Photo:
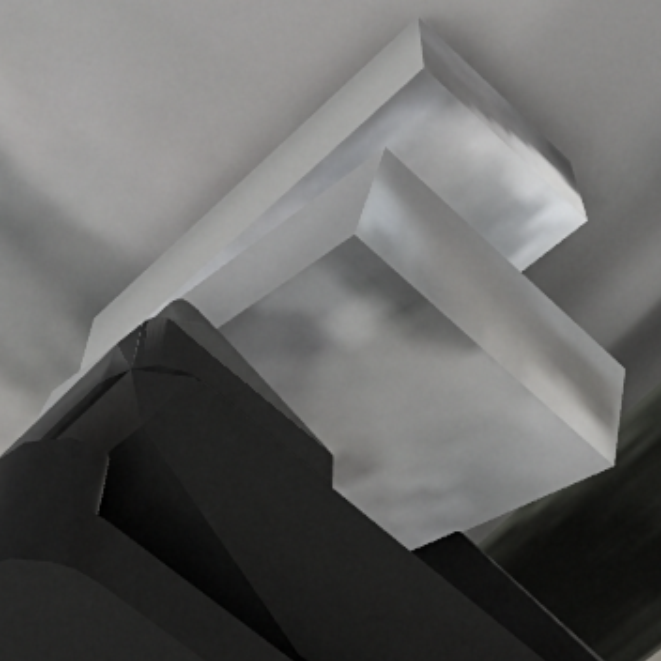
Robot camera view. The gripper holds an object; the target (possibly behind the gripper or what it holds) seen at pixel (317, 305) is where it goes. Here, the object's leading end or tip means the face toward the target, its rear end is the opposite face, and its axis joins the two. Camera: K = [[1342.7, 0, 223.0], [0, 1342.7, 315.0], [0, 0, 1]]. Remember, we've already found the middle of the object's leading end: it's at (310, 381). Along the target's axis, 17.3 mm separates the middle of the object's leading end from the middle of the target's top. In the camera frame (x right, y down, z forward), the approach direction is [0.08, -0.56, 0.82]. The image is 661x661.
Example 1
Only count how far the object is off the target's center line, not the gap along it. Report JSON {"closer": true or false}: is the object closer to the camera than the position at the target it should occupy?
{"closer": false}

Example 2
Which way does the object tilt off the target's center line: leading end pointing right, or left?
Right

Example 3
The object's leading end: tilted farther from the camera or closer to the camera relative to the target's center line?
Closer

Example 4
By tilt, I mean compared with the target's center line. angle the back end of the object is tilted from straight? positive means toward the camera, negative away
-9°

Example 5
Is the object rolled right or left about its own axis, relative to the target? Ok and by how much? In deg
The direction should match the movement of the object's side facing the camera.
Left, 1°

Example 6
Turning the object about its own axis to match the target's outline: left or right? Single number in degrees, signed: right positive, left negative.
1

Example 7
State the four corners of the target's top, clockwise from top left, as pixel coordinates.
(73, 381), (424, 63), (591, 220), (232, 497)

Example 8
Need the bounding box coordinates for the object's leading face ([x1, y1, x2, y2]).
[52, 146, 625, 550]

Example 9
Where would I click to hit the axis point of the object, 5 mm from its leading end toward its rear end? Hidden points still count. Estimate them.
(302, 405)

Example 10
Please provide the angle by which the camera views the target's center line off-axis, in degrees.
34°

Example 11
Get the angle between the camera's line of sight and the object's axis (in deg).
48°

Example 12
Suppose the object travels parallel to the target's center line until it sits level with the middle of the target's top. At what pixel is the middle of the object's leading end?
(313, 314)
